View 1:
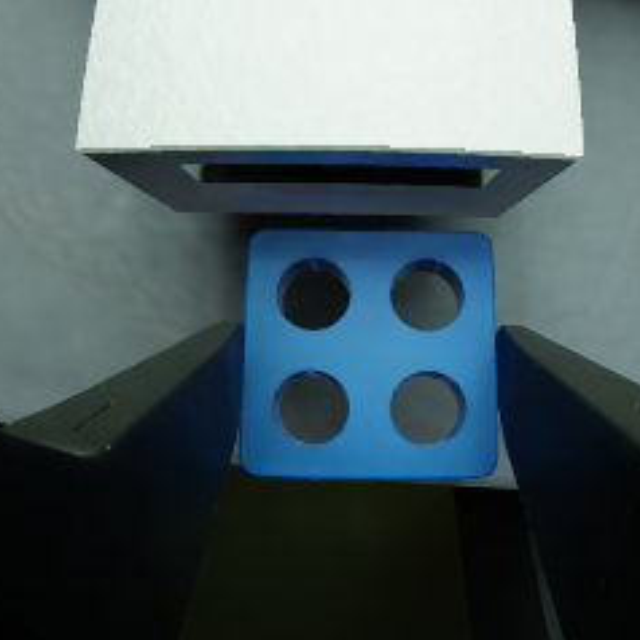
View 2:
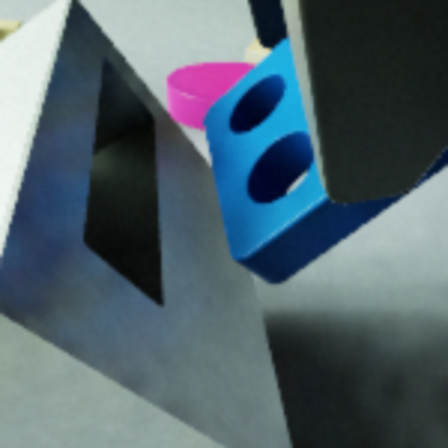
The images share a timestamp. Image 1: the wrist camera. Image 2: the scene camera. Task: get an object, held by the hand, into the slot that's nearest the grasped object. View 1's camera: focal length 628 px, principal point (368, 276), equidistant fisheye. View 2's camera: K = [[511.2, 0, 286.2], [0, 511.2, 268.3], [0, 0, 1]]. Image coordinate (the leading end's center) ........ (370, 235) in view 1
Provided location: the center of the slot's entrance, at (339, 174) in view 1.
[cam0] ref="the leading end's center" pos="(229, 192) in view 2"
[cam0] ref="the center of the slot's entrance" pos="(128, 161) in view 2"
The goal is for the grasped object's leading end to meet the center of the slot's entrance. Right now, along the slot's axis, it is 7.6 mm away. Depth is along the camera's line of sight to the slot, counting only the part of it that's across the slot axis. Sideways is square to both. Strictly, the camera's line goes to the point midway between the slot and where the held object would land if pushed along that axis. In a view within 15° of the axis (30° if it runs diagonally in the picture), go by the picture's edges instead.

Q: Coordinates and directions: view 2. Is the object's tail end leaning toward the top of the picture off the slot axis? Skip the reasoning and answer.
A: yes

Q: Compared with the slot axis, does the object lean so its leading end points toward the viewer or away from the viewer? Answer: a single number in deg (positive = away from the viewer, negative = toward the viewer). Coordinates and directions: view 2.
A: 5

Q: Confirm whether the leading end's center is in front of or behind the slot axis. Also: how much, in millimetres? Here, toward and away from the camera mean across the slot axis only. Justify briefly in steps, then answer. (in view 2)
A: View 2: leading end at (229, 192), slot at (128, 161)
View 1: leading end at (370, 235), slot at (339, 174)
Let g be the gap along the axis, d the offset away from view 2's camera, and s the offset downward in view 2
s ≈ 12.2 mm
In view 2 it looks 11.4 mm out along the axis: 0.94 g + 0.35 d - 0.03 s = 11.4
In view 1 it looks 6.0 mm across the axis (right is positive): 0.88 d - 0.48 s = 6.0
Solving: g = 7.5 mm, d = 13.5 mm
Answer: 13.5 mm behind

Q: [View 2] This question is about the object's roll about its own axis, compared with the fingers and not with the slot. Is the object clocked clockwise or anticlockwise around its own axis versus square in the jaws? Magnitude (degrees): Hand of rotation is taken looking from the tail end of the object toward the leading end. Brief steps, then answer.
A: Across its leading end, its midline runs from (212, 177) to (246, 205)
Square in the fingers, that would run from (212, 177) to (246, 205)
So it's rolled about 0°
Answer: 0 degrees

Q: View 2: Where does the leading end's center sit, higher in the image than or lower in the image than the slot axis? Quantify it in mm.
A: 12.2 mm lower

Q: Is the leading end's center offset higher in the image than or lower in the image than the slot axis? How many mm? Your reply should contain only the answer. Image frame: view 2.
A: 12.2 mm lower
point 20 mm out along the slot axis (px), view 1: (337, 299)
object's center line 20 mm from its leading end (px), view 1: (369, 342)
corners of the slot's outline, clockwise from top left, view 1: (178, 164), (500, 169), (483, 187), (199, 182)
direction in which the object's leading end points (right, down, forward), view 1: [0.01, -0.97, 0.24]
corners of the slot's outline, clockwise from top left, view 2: (103, 55), (154, 116), (163, 309), (82, 243)
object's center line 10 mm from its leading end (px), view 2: (273, 156)
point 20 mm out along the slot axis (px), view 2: (244, 89)
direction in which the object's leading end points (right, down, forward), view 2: [-0.77, 0.55, 0.32]
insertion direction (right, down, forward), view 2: [-0.87, 0.46, 0.20]
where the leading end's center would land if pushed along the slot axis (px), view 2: (194, 212)
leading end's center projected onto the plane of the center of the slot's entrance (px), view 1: (371, 196)
